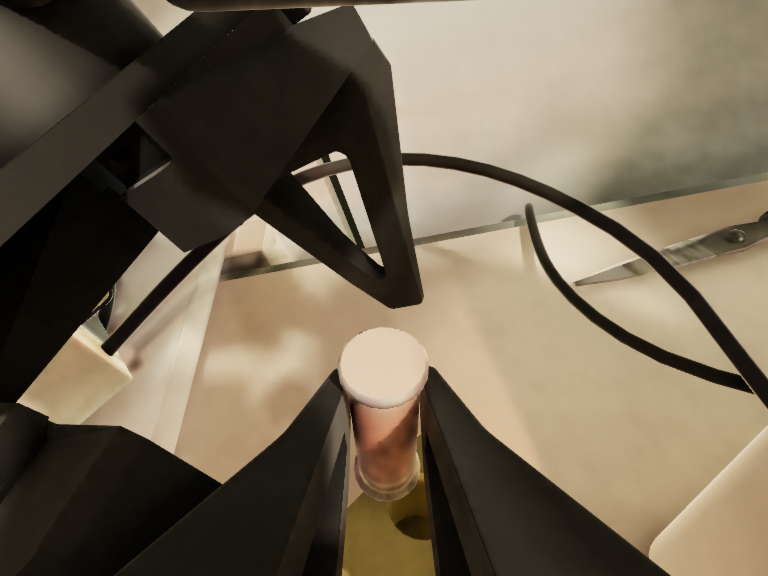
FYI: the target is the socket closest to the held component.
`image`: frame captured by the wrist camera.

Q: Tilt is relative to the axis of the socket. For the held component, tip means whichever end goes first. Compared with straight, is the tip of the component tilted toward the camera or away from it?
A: The tip is tilted 9° away from the camera.
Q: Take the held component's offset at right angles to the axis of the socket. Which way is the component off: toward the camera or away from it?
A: Away from the camera, 1 mm.
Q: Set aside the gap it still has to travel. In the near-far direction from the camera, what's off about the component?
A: It's too far from the camera.
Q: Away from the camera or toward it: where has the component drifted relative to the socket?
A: Away from it
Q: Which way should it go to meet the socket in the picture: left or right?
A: Right
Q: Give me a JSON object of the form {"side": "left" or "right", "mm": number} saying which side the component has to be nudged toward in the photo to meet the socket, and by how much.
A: {"side": "right", "mm": 10}
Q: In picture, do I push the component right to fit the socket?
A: Yes
